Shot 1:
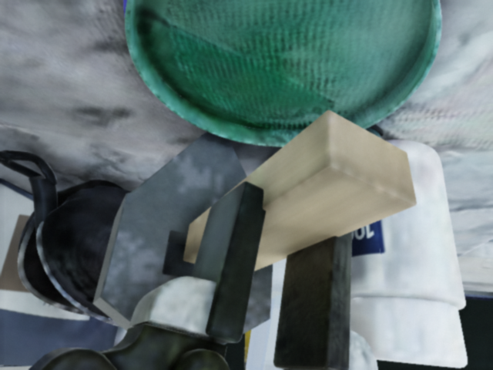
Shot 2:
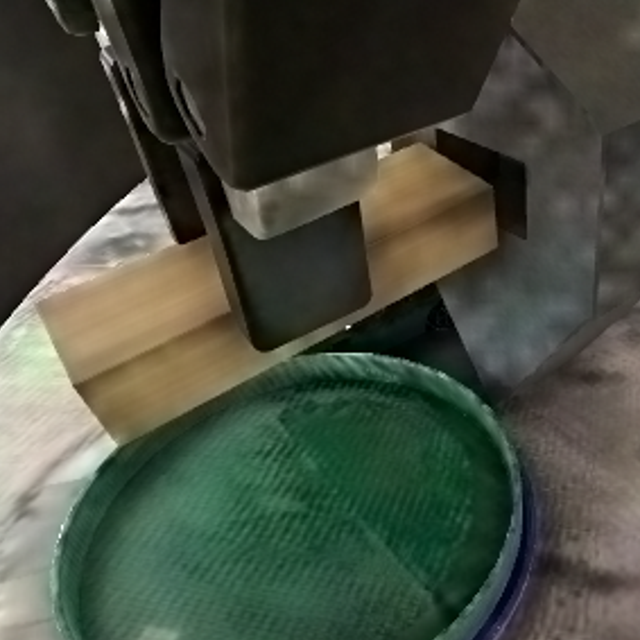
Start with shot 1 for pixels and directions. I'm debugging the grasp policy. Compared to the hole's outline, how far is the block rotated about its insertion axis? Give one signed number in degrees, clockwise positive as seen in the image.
3°
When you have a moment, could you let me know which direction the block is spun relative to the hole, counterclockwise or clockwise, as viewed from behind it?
Clockwise
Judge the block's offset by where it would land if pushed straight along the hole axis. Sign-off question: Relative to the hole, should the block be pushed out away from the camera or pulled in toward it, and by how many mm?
In toward the camera, 6 mm
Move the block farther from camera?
No
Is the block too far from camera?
Yes
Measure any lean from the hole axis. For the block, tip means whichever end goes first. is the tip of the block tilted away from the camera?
no
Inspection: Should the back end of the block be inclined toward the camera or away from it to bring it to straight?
The back end should be inclined 6° toward the camera.
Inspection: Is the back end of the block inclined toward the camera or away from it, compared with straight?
The back end is inclined 6° away from the camera.
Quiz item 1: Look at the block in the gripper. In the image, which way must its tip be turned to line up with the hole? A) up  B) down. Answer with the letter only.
A
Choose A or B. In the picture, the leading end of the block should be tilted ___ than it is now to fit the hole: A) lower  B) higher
B
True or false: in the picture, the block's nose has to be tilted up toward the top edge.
True
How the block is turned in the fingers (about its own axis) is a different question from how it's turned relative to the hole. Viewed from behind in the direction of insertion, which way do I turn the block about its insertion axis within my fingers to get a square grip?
Clockwise
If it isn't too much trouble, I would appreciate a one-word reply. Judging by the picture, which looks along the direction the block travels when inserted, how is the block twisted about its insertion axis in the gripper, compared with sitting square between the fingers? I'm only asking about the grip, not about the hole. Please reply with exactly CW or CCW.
CCW
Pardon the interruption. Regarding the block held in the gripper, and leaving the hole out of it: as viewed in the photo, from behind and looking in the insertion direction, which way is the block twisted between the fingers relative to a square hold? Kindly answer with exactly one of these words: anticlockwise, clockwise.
anticlockwise
